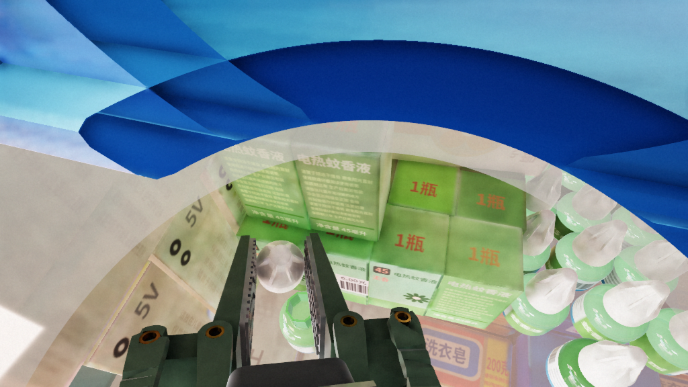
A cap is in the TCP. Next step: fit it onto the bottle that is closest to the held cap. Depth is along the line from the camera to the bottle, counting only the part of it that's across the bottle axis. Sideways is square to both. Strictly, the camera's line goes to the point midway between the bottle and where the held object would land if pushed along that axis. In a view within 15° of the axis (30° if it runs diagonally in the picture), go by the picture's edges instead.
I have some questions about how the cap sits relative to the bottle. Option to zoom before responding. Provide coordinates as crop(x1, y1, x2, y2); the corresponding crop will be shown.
crop(230, 190, 370, 330)
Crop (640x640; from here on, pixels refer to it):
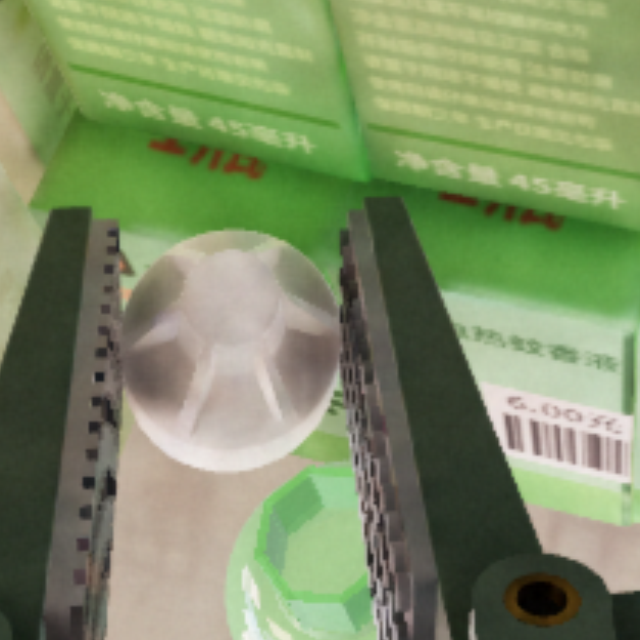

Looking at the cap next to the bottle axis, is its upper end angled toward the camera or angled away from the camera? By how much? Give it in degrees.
toward, 16 deg

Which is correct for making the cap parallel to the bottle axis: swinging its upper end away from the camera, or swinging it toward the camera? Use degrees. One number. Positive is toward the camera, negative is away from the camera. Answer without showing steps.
-16

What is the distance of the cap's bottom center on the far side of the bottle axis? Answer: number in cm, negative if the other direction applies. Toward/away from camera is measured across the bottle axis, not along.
0.81

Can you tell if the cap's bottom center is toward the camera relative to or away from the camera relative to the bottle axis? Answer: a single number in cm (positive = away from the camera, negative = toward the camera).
0.81

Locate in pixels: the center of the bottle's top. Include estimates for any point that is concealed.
(325, 534)

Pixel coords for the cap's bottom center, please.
(231, 361)

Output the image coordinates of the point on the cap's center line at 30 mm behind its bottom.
(231, 312)

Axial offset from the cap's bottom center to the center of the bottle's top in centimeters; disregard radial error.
5.01 cm

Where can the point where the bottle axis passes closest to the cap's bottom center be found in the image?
(267, 409)

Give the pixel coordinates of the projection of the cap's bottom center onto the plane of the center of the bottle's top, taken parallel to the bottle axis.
(294, 492)
